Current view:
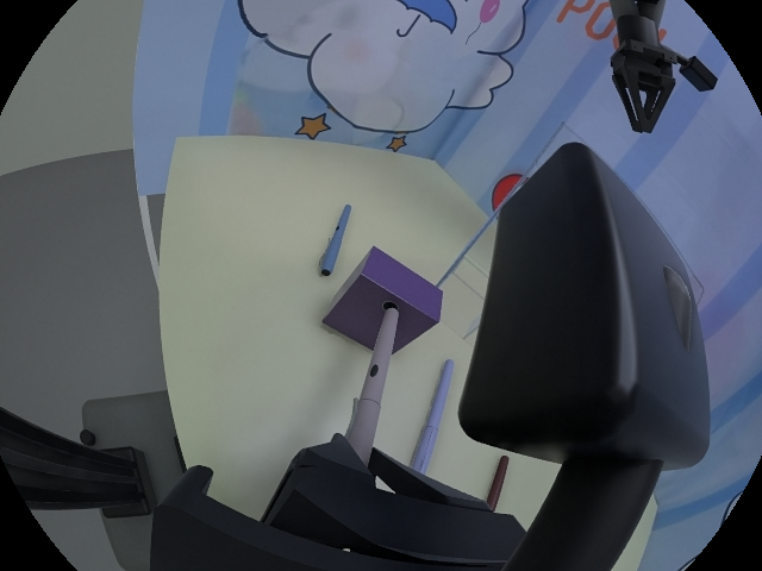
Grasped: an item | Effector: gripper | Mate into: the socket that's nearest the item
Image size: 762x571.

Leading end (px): (392, 311)
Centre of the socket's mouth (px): (390, 307)
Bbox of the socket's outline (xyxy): [382, 301, 397, 312]
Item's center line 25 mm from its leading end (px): (387, 333)
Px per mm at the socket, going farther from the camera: 0.8
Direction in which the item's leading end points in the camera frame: [0.18, -0.54, 0.82]
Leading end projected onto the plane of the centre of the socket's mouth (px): (394, 304)
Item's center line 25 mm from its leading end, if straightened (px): (385, 337)

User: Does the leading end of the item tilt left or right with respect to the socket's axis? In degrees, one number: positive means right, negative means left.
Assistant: -1

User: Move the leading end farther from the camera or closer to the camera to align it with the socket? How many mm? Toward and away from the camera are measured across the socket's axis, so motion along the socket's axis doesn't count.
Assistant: 4 mm farther

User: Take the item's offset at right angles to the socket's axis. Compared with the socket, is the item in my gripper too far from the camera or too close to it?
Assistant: It's too close to the camera.

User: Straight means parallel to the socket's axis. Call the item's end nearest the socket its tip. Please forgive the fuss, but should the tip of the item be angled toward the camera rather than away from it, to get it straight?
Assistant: Yes
